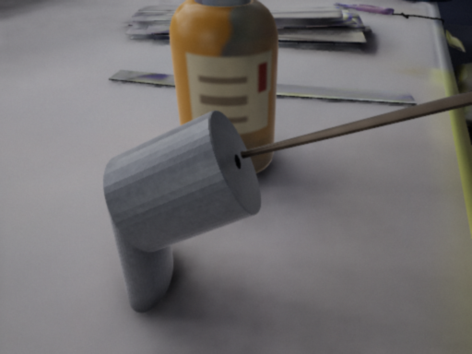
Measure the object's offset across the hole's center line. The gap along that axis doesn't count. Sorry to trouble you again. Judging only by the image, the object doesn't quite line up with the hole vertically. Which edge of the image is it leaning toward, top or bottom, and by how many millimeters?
Top, 1.8 mm
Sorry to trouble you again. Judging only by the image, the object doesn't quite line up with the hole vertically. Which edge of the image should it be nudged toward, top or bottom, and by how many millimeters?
Bottom, 1.8 mm
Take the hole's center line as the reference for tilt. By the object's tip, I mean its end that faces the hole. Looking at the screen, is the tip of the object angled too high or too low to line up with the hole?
Too high
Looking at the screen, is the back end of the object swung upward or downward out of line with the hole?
downward
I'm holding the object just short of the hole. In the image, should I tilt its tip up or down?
Down
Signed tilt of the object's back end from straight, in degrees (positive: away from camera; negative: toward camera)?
-5°
